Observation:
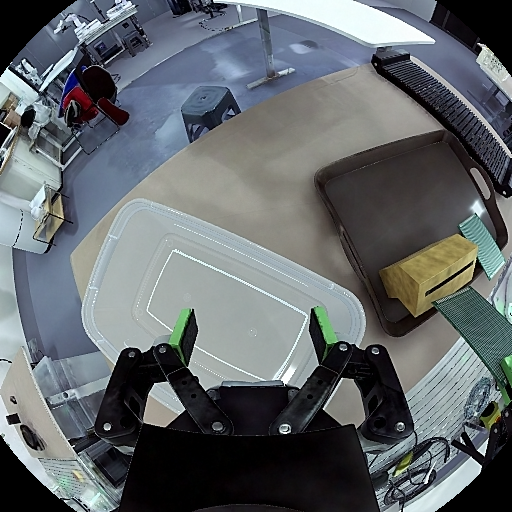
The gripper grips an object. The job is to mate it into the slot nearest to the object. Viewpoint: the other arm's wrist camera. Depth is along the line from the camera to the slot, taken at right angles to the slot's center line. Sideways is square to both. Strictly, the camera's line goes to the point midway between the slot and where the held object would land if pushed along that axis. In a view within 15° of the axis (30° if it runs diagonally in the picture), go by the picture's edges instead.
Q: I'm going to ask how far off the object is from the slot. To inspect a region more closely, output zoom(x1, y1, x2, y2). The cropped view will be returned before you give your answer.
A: zoom(360, 220, 490, 350)
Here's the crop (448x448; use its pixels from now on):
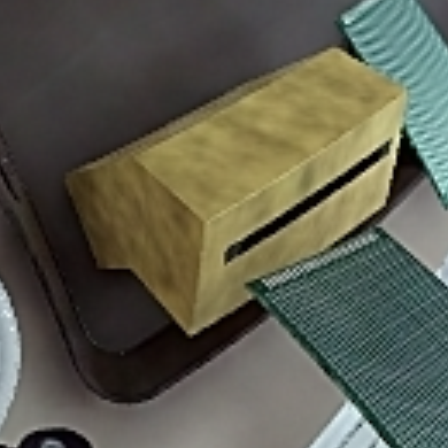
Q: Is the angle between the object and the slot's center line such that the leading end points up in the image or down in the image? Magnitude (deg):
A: 0 deg
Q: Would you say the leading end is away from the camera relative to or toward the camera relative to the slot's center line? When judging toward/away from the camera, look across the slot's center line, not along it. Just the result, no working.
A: Toward
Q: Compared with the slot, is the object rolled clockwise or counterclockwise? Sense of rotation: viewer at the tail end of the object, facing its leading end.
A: Clockwise
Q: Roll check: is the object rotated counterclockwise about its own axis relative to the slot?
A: No
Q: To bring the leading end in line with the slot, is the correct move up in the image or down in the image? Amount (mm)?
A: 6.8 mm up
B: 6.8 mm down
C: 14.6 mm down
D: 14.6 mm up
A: D
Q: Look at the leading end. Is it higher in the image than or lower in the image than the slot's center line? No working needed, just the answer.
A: Lower
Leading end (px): (319, 254)
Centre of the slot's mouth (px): (317, 197)
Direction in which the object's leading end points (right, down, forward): [-0.08, -0.45, 0.89]
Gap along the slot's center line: 22.8 mm
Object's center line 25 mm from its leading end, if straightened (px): (366, 298)
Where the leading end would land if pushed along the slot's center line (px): (277, 217)
